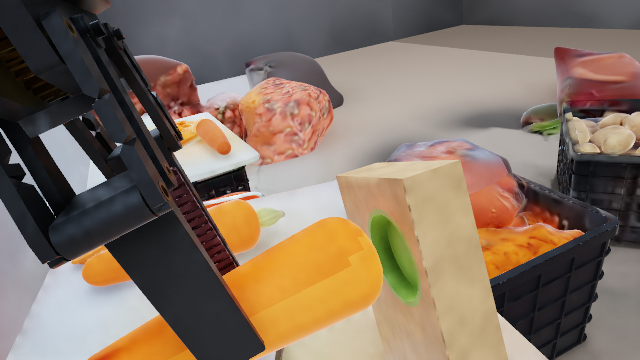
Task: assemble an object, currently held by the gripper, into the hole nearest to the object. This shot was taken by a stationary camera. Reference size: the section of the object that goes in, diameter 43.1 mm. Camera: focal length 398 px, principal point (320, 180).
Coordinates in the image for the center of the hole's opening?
(391, 257)
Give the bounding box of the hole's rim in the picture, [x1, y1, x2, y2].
[370, 214, 417, 301]
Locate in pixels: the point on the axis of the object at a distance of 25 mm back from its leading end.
(324, 272)
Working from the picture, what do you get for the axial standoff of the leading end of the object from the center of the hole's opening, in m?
0.010 m
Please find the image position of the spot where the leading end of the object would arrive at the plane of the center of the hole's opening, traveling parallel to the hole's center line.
(389, 241)
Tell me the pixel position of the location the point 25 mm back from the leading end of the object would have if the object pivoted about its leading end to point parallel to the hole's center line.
(323, 266)
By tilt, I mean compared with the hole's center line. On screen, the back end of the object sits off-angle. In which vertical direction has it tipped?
Down
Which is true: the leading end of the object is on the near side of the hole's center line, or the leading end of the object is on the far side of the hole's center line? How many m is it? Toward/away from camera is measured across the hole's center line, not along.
near side, 0.005 m
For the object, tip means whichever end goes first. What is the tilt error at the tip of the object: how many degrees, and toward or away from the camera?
6° toward the camera
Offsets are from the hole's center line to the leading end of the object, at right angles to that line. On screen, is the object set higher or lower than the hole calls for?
higher
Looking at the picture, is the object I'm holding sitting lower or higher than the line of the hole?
higher
